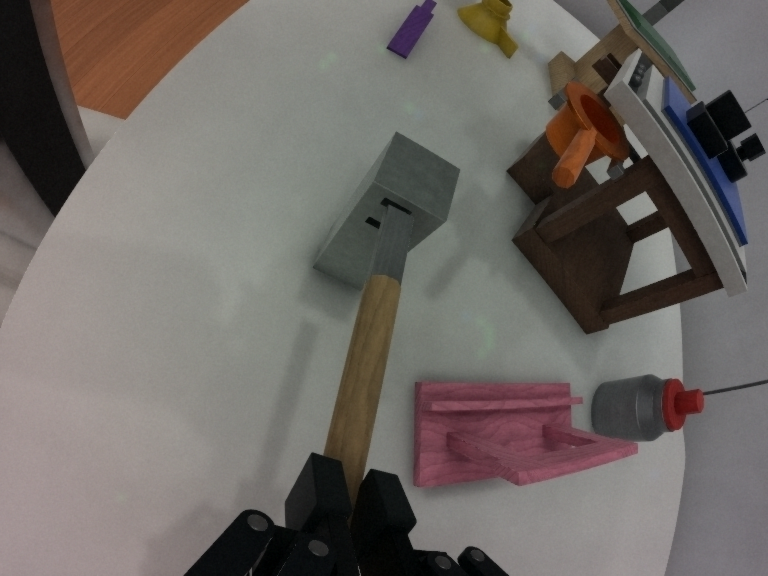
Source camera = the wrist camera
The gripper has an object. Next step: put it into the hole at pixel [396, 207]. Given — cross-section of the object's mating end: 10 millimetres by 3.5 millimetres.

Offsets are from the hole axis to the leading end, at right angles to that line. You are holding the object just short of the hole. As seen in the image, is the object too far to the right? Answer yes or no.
Yes
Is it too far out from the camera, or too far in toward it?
Too far in toward the camera, 7.2 mm.
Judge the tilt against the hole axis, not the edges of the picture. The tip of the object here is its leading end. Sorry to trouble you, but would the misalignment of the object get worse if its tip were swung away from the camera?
Yes
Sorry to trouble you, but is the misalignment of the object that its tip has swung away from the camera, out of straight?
Yes
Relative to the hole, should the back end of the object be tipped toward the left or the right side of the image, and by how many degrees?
Toward the left side, 6 degrees
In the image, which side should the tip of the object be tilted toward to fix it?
Right
